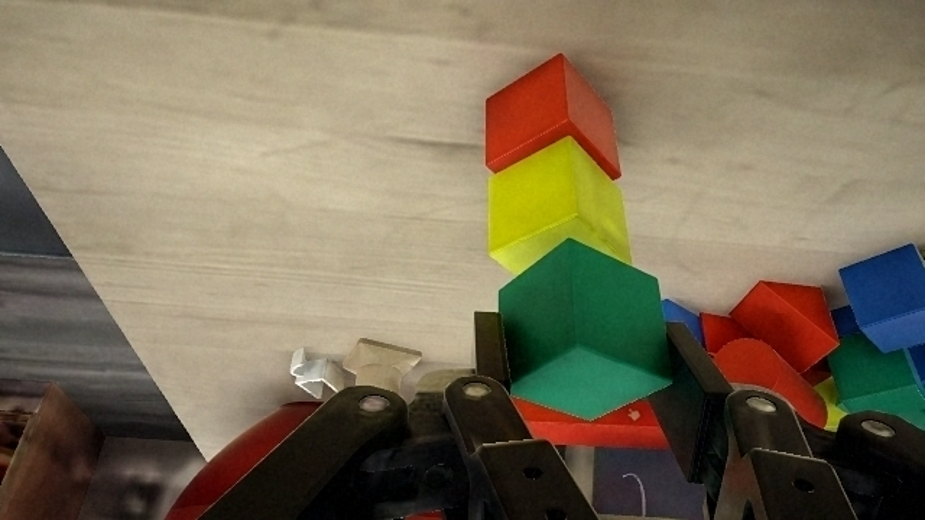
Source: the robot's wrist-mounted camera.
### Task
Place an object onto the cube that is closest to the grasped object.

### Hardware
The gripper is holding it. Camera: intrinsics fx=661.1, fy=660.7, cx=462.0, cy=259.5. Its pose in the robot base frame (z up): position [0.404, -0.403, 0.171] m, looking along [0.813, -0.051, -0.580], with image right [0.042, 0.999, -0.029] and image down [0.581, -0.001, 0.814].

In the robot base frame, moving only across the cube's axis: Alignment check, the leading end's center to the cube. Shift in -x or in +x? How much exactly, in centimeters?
+x, 0.67 cm

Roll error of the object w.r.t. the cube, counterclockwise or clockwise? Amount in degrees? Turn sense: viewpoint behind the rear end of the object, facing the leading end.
Counterclockwise, 17 degrees

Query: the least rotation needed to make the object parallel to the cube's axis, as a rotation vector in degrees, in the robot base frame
[0, 0, 0]

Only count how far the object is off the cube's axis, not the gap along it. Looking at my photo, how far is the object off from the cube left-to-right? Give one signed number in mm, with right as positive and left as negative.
+3.5 mm

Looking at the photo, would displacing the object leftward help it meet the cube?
Yes

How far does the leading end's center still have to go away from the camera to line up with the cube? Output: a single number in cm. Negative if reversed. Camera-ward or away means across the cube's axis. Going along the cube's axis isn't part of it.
+0.63

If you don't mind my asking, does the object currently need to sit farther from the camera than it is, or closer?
farther

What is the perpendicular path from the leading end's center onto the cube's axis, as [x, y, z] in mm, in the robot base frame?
[6.7, -2.6, 0.0]

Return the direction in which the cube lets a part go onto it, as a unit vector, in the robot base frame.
[0.00, 0.00, -1.00]

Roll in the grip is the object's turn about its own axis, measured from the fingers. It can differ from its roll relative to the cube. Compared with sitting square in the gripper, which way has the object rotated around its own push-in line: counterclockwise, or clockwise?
It has rotated clockwise, by 31 degrees.

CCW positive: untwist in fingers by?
+31°

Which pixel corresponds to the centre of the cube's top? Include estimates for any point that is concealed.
(561, 262)

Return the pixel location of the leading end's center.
(576, 283)

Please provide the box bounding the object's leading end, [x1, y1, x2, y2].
[496, 234, 658, 323]

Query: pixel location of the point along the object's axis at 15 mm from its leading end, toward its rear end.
(580, 334)

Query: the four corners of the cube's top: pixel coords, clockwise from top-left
(486, 255), (577, 214), (634, 269), (547, 301)

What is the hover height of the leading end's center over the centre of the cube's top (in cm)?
1.15 cm

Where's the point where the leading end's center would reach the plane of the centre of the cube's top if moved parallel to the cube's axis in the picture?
(573, 247)

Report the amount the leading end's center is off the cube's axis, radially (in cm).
0.72 cm
